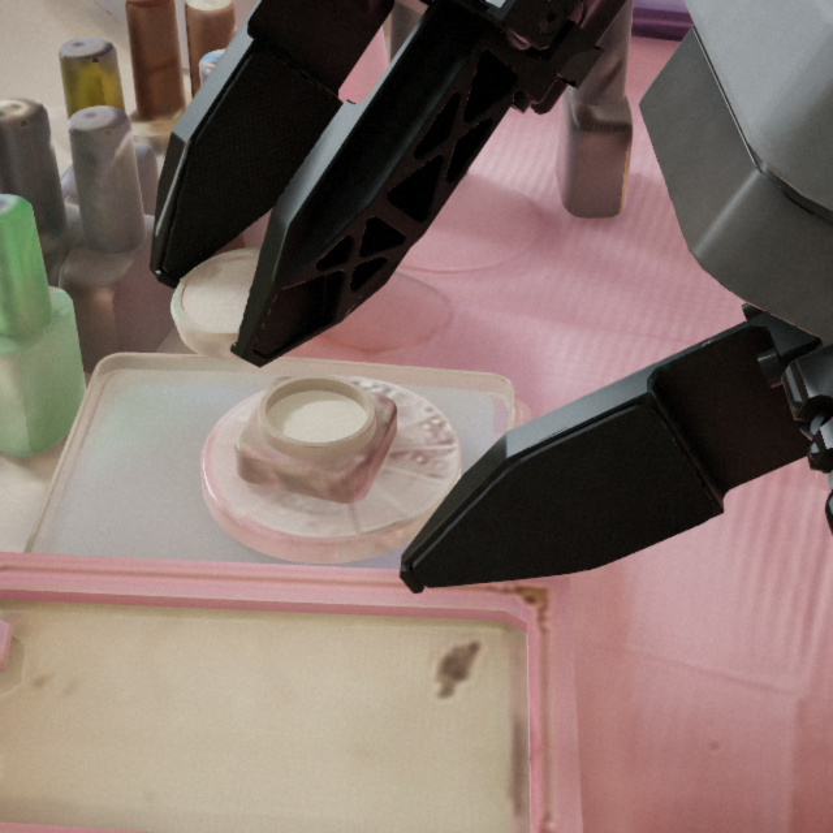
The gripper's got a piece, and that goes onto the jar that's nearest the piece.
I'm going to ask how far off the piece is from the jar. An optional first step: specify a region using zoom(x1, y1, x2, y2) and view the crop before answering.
zoom(70, 150, 420, 500)
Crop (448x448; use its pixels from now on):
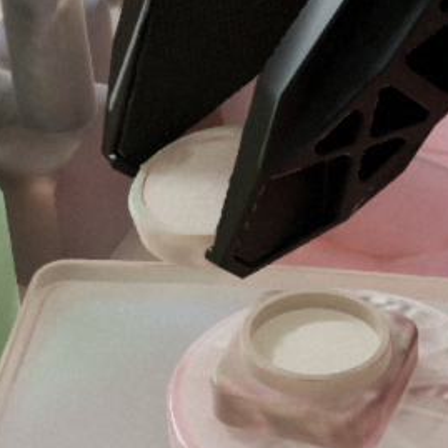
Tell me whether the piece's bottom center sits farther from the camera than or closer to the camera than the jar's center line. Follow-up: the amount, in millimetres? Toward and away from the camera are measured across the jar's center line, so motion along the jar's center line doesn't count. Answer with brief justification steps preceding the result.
Bottom at (229, 209), jar at (314, 332)
Gap along the axis ≈ 23.4 mm
Pushed straight on, it lands at (237, 321)
Its miss has a component of 15.0 px farther from the camera
Scale that way ≈ 3.63 px/mm
Offset = 15.0 / 3.63 = 4.1 mm
So: farther, 4.1 mm
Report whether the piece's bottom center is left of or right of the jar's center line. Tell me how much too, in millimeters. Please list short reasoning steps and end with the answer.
Bottom at (229, 209), jar at (314, 332)
Gap along the axis ≈ 23.4 mm
Pushed straight on, it lands at (237, 321)
Its miss has a component of 76.2 px left
Scale that way ≈ 5.88 px/mm
Offset = 76.2 / 5.88 = 13.0 mm
So: left, 13.0 mm
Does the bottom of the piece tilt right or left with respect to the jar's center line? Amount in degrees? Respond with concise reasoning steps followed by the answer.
Bottom at (229, 209)
10 mm back along its center line: (214, 160)
If it were straight, that would be at (225, 157)
The difference has a component of 11.7 px left
At about 6.29 px/mm, that's 11.7 / 6.29 = 1.9 mm
Its top leans asin(1.9 / 10) = 11° that way, so its bottom points right
So: right, 11 degrees
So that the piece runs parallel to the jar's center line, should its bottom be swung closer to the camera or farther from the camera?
closer
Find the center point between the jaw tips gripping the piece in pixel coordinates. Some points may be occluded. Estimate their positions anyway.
(170, 221)
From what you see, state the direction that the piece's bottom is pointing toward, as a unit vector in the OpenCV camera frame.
[0.17, 0.73, 0.66]
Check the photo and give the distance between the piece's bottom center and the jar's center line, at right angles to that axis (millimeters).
13.6 mm
